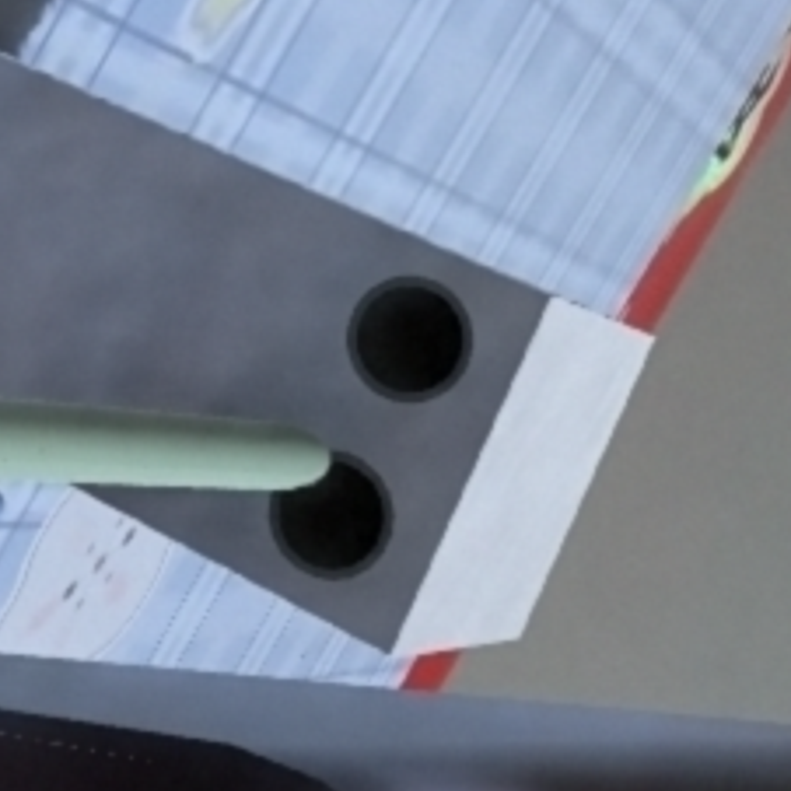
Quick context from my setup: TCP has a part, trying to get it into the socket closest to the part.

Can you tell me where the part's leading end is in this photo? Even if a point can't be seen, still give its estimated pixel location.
(323,458)
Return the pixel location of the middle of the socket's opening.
(330,514)
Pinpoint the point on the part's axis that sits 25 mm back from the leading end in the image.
(125,446)
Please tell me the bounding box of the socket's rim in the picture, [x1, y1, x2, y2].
[278, 460, 383, 569]
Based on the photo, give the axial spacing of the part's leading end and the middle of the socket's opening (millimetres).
2 mm
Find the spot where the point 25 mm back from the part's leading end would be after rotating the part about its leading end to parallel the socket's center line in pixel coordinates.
(219,448)
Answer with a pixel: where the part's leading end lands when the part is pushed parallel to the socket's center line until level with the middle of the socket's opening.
(330,459)
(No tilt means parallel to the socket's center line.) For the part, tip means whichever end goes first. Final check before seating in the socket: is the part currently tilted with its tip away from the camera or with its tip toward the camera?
It is tilted with its tip 18° toward the camera.
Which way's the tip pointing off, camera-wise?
Toward the camera.
